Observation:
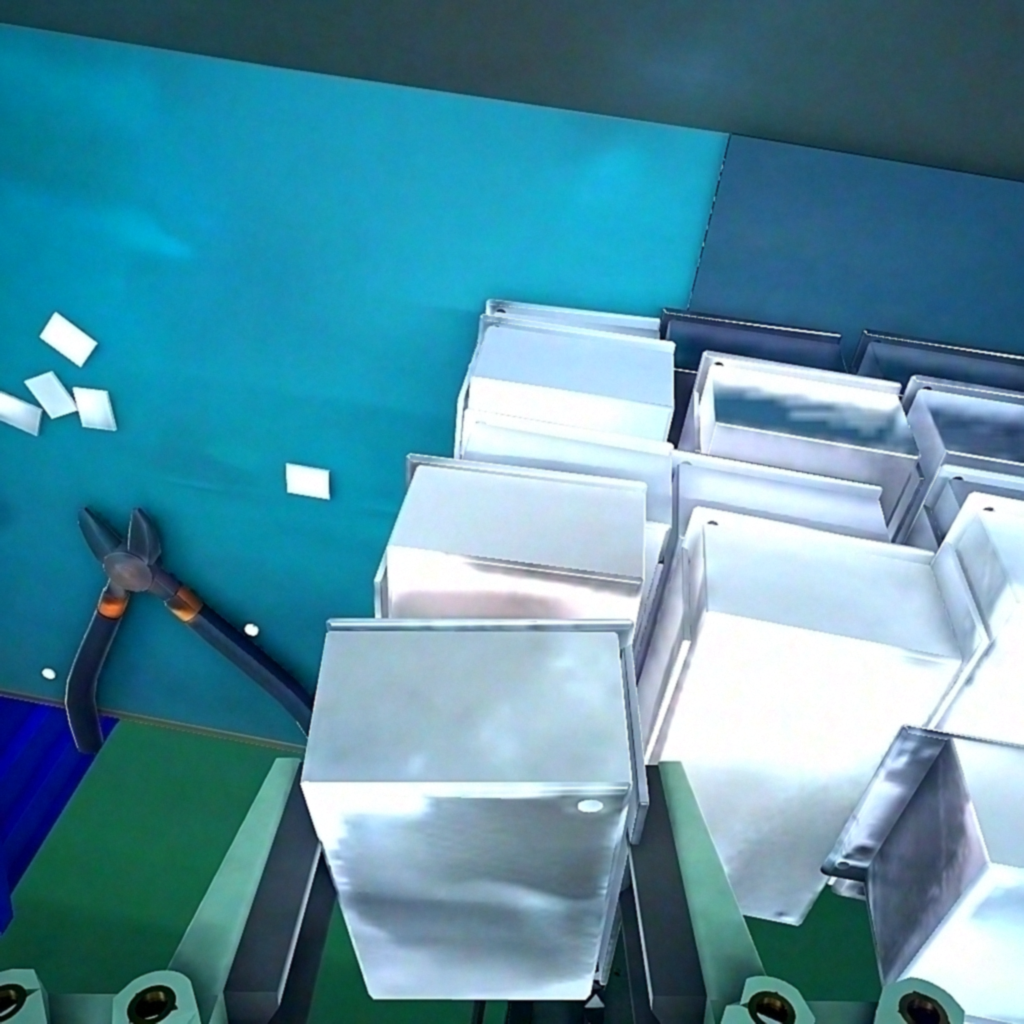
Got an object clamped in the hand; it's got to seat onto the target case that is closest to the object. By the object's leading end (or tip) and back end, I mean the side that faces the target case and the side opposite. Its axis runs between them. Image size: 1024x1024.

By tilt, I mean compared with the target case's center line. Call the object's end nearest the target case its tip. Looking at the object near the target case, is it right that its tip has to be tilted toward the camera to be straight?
No
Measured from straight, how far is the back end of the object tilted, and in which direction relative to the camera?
8°, away from the camera
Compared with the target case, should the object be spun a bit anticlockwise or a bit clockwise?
clockwise
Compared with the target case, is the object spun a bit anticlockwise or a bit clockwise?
anticlockwise
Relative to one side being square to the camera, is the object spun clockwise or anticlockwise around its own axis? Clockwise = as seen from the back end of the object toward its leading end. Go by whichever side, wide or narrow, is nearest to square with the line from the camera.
anticlockwise
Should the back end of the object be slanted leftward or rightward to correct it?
It should be slanted leftward.
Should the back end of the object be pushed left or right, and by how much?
Left, 9°
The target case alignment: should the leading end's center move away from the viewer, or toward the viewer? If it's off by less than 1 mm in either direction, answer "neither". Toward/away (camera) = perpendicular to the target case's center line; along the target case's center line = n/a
away
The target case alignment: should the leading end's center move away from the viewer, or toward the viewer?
away
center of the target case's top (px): (491, 733)
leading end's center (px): (485, 770)
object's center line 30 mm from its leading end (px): (482, 912)
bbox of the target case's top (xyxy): [368, 548, 641, 875]
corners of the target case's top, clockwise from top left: (368, 548), (641, 585), (586, 875), (382, 842)
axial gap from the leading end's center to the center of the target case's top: 12.0 mm
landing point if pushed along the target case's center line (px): (494, 726)
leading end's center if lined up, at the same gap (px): (483, 777)
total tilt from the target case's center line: 12 degrees
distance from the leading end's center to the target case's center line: 2.5 mm
